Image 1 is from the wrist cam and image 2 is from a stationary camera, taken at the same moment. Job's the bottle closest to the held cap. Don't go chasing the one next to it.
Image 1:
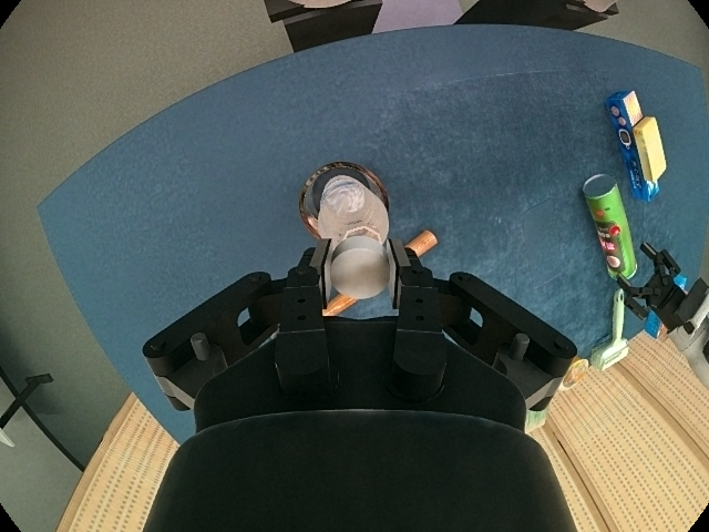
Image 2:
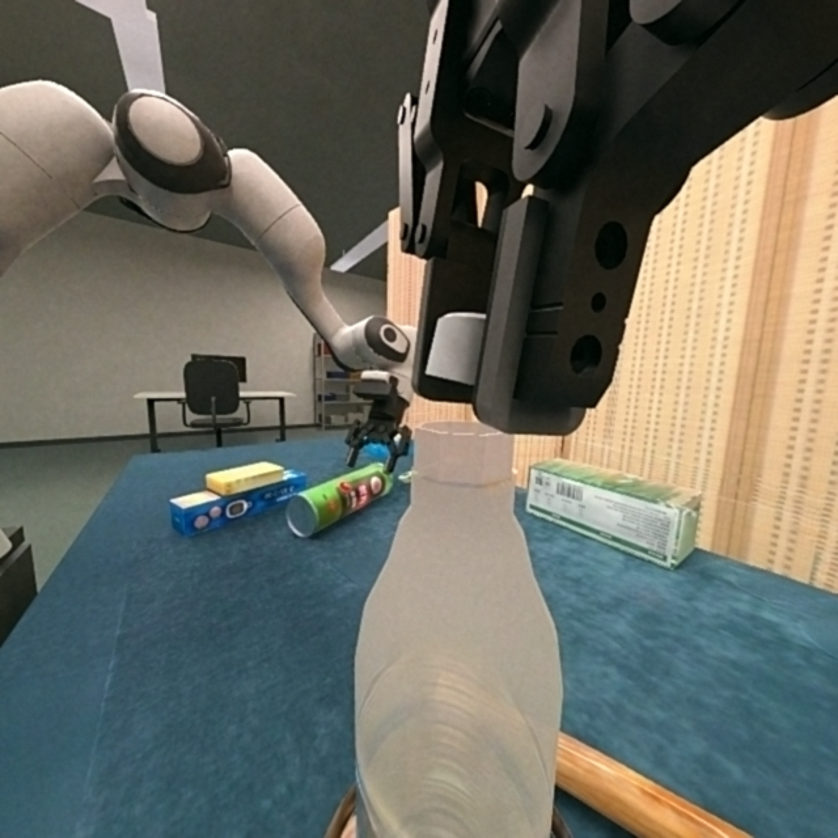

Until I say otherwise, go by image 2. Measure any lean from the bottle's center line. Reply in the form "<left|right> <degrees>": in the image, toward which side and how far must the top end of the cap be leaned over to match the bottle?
left 12
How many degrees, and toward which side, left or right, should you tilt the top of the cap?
12 degrees, left
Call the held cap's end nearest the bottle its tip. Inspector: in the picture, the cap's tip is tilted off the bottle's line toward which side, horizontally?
Left
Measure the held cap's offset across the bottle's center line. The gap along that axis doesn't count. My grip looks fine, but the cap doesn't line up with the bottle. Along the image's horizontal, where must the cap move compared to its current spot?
To the left of it.
